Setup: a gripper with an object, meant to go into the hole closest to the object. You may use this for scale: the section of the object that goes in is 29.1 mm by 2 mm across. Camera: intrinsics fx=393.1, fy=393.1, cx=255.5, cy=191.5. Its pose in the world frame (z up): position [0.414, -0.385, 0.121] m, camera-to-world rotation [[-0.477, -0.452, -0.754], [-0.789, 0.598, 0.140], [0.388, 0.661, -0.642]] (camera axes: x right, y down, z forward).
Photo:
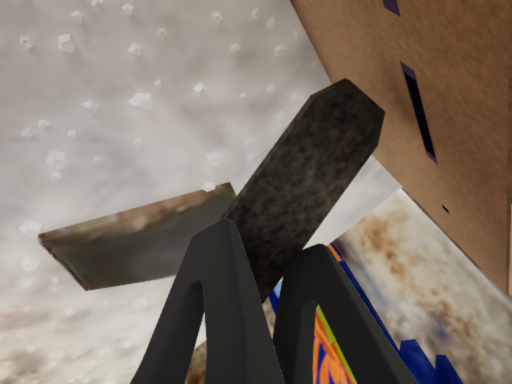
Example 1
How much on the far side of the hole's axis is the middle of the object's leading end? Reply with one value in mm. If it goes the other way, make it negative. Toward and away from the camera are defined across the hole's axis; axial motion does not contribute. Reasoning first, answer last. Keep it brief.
Leading end at [366, 95], hole at [421, 119]
Gap along the axis ≈ 5.8 mm
Pushed straight in, it lands at [385, 80]
Its miss has a component of 4.7 px away from the camera
Scale that way ≈ 1.21 px/mm
Offset = 4.7 / 1.21 = 3.9 mm
Answer: +3.9
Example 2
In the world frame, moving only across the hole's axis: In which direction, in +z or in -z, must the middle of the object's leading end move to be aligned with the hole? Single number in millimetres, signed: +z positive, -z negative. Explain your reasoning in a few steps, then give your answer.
Move down in the image ≈ 12.9 mm, along [-0.62, 0.00, 0.78]
Move away from the camera ≈ -3.9 mm, along [-0.78, 0.00, -0.62]
z: 12.9 × 0.78 + -3.9 × -0.62 = 12.5 mm
Answer: +12.5
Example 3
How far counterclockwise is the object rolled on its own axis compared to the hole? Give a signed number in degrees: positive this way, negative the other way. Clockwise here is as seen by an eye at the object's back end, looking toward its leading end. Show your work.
Across its leading end, its midline runs from [344, 76] to [385, 112]
Matched to the hole, that would run from [348, 78] to [381, 110]
So it's rolled about 9° counterclockwise
Answer: +9
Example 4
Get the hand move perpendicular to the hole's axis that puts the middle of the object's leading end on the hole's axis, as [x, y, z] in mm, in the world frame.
[-4.9, 0.0, 12.5]
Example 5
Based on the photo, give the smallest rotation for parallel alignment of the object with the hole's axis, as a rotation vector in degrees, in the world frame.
[-10, 0, -15]
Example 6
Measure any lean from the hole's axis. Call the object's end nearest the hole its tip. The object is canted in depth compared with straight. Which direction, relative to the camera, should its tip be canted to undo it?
Away from the camera
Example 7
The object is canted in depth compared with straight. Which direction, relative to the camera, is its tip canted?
Toward the camera
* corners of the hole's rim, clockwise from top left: [403, 71], [415, 80], [435, 158], [425, 149]
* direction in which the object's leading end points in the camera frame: [0.56, -0.80, -0.22]
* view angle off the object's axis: 83°
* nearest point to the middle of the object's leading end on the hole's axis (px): [401, 134]
